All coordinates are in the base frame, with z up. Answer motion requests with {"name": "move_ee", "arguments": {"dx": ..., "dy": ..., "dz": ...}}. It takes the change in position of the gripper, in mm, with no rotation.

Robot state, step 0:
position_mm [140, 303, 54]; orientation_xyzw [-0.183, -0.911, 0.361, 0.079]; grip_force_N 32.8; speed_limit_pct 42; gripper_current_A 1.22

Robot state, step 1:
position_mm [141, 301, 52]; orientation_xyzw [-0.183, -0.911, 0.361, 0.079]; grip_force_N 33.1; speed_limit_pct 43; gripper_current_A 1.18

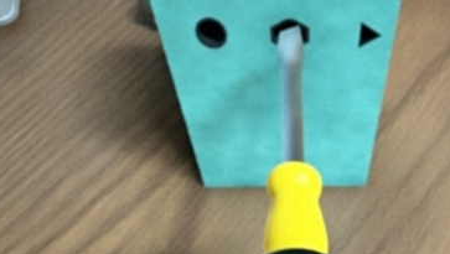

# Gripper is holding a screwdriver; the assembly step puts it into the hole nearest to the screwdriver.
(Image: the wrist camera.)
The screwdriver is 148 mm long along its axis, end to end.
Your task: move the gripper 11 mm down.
{"name": "move_ee", "arguments": {"dx": 0, "dy": 0, "dz": -11}}

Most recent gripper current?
1.18 A

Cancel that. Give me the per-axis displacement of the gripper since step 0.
[1, -2, -2]
